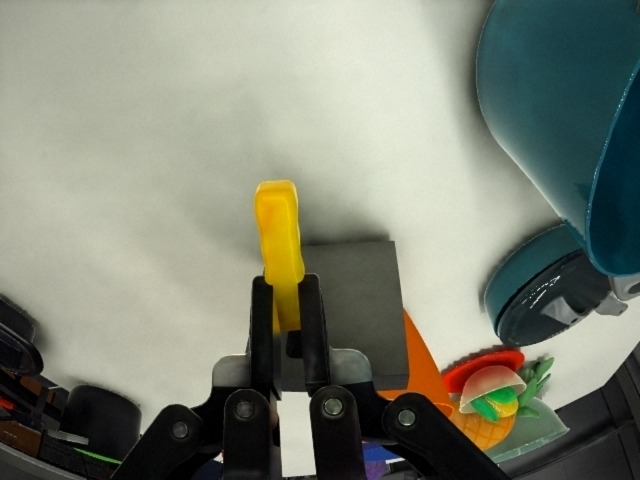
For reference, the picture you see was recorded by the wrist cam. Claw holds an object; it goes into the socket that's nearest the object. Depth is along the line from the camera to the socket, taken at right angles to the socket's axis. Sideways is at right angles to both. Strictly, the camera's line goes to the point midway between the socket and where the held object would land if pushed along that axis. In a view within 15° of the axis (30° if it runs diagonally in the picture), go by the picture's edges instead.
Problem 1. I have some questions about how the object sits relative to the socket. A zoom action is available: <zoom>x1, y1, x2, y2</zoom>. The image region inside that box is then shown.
<zoom>210, 180, 420, 390</zoom>
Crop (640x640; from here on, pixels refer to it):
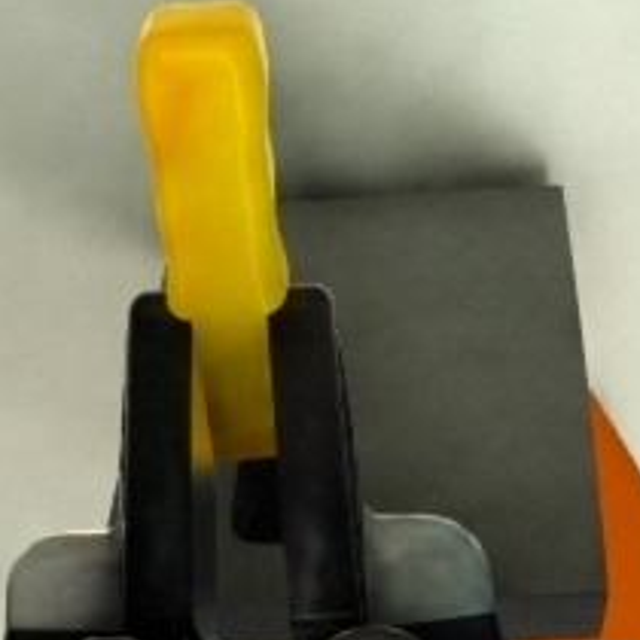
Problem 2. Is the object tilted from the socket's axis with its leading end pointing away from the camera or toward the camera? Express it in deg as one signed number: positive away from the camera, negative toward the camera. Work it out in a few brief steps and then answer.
If it were straight, the object would be seen about 36° from end-on
It's seen about 46° from end-on
Its tail end leans 46 - 36 = 10° away from the camera, so its leading end points toward the camera
So: -10
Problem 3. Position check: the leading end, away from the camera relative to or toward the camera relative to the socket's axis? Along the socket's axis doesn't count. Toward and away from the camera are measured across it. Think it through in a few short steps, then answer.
Leading end at (248, 434), socket at (289, 493)
Gap along the axis ≈ 19.9 mm
Pushed straight in, it lands at (280, 512)
Its miss has a component of 14.5 px toward the camera
Scale that way ≈ 6.13 px/mm
Offset = 14.5 / 6.13 = 2.4 mm
So: toward
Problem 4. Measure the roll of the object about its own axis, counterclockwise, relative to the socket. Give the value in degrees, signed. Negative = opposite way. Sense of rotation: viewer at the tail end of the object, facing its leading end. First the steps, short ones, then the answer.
Across its leading end, its midline runs from (204, 436) to (293, 431)
Matched to the socket, that would run from (205, 432) to (292, 436)
So it's rolled about 8° counterclockwise
So: 8
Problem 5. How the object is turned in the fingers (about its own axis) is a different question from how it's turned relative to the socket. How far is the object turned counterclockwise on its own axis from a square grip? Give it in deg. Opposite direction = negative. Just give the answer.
-1
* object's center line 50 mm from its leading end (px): (201, 48)
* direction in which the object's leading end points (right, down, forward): [0.04, 0.87, 0.50]
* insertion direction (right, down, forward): [0.15, 0.73, 0.67]
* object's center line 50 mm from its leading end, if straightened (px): (127, 115)
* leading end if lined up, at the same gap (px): (259, 413)
